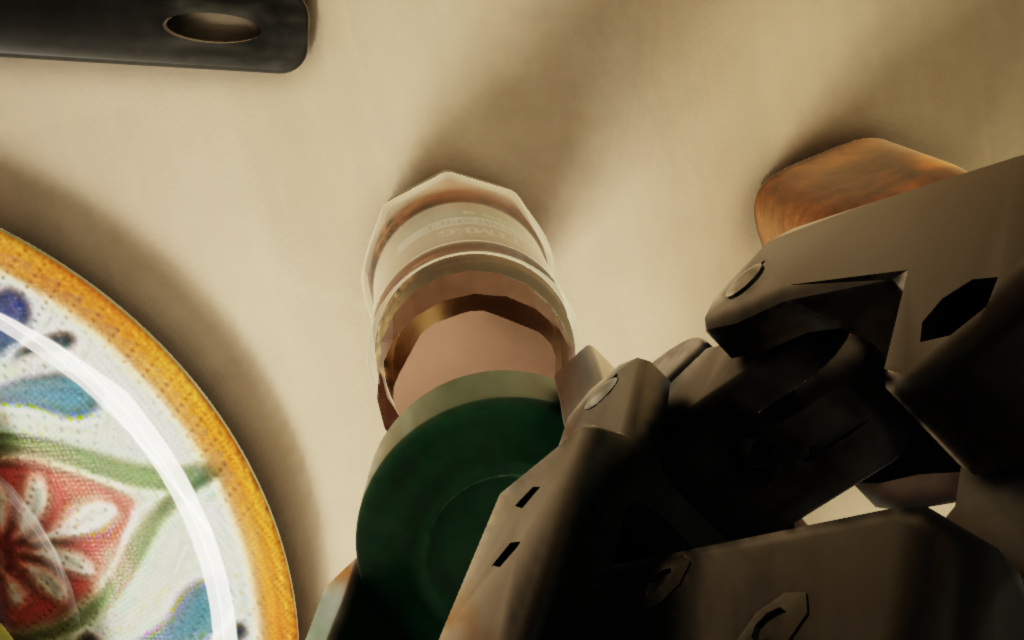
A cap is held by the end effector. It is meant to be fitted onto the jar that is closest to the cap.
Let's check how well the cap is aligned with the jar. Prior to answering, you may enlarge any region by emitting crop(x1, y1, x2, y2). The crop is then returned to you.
crop(190, 150, 680, 640)
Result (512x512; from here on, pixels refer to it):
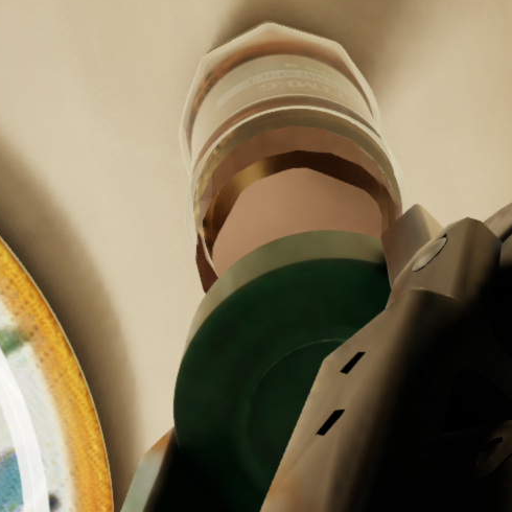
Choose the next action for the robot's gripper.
Tilt the cap's back end 2° further from the camera, pivoting on its leading end. Move the cap 5.1 mm nearer to the camera. Then slide it straight on.
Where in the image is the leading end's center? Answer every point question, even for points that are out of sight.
(325, 364)
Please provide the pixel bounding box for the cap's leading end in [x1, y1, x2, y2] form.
[183, 229, 465, 493]
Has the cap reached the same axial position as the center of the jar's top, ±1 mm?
No
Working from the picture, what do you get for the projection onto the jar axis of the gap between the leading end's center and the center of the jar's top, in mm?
33.0 mm
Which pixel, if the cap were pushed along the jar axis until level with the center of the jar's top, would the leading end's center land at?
(310, 282)
